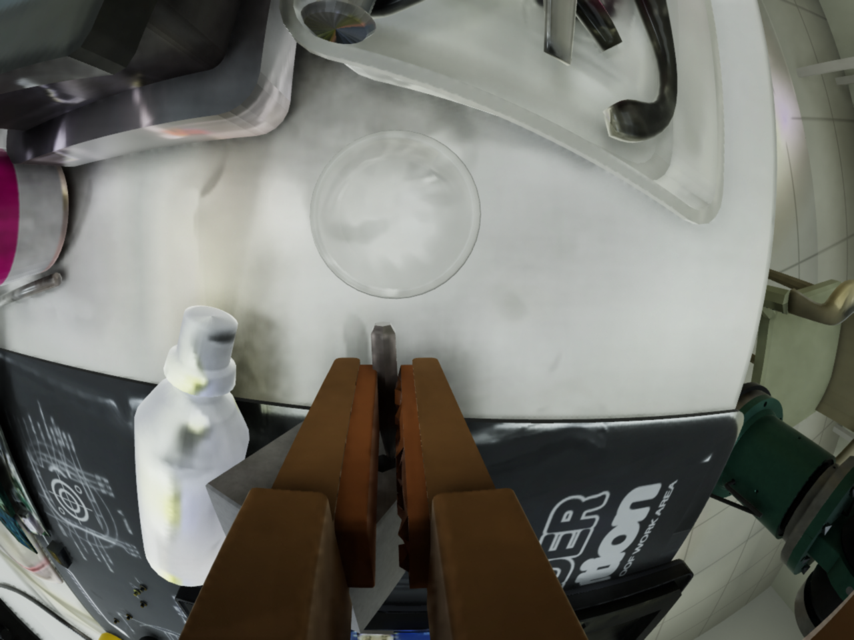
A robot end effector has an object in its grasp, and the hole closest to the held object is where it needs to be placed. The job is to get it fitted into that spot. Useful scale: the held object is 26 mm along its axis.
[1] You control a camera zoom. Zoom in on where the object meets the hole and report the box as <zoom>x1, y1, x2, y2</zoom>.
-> <zoom>270, 290, 490, 510</zoom>
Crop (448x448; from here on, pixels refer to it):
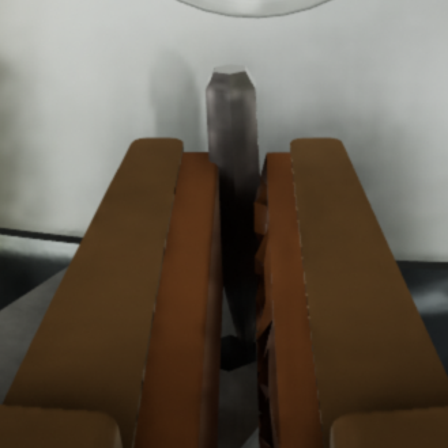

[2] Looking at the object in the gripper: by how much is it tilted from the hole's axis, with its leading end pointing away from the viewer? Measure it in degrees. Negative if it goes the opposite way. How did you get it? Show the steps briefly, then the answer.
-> If it were straight, the object would be seen about 53° from end-on
It's seen about 54° from end-on
Its back end leans 54 - 53 = 1° away from the viewer, so its leading end points toward the viewer
Answer: -1

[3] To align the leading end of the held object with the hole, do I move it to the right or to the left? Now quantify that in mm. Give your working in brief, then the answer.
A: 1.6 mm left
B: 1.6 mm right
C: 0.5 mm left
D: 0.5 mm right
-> Leading end at (246, 345), hole at (229, 352)
Gap along the axis ≈ 0.6 mm
Pushed straight in, it lands at (246, 351)
Its miss has a component of 17.7 px to the right
Scale that way ≈ 10.93 px/mm
Offset = 17.7 / 10.93 = 1.6 mm
Answer: A

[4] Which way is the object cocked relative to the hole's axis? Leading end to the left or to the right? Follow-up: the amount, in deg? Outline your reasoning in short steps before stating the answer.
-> Leading end at (246, 345)
20 mm back along its center line: (233, 144)
If it were straight, that would be at (236, 144)
The difference has a component of 2.3 px to the left
At about 12.44 px/mm, that's 2.3 / 12.44 = 0.2 mm
Its back end leans asin(0.2 / 20) = 1° that way, so its leading end points to the right
Answer: 1° right

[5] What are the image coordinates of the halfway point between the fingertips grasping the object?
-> (237, 211)

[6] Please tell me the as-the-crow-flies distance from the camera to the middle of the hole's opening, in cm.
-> 7.2 cm

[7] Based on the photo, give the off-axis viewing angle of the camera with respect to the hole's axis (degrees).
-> 53
